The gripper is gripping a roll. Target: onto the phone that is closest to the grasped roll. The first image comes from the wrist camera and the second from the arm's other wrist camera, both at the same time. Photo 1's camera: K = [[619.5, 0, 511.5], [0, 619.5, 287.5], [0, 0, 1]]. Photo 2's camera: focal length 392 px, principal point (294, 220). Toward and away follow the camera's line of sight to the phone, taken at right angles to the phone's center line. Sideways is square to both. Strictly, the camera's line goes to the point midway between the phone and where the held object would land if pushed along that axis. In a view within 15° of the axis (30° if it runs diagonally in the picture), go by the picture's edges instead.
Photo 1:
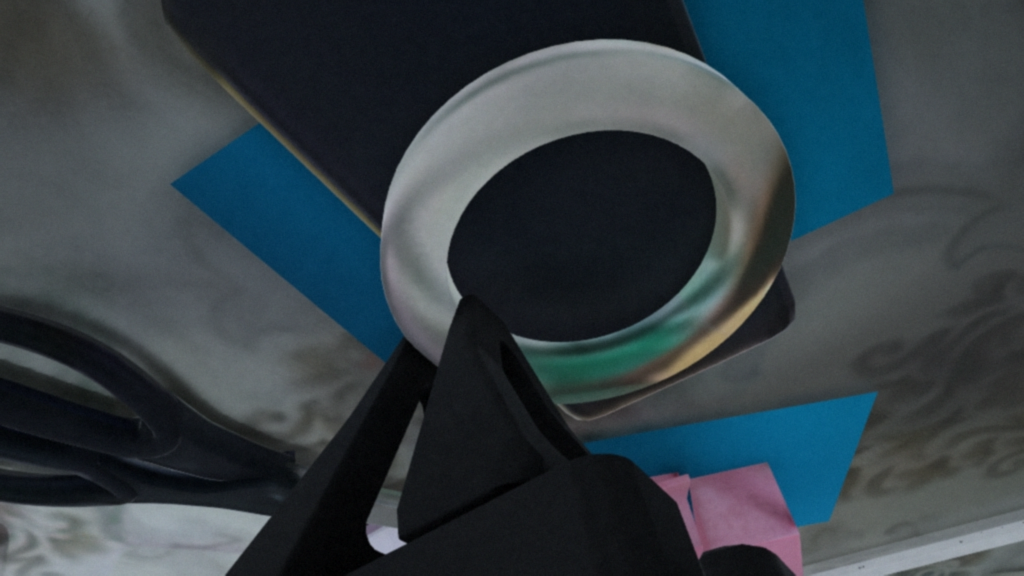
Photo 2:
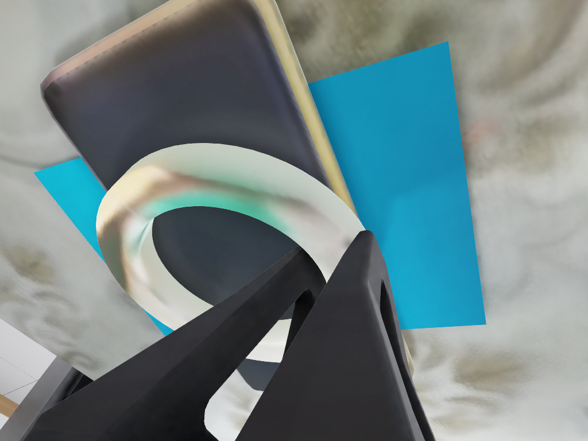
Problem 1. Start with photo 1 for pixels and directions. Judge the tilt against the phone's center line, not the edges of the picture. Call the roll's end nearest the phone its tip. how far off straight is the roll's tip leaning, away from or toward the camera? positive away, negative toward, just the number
+3.7°

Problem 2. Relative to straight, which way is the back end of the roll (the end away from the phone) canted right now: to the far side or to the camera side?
Camera side

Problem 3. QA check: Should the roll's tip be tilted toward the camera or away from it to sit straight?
The tip should be tilted 3.7° toward the camera.

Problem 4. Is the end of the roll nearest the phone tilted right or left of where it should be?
left

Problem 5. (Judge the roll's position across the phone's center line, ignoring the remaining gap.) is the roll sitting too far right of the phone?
yes

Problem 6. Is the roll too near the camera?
No
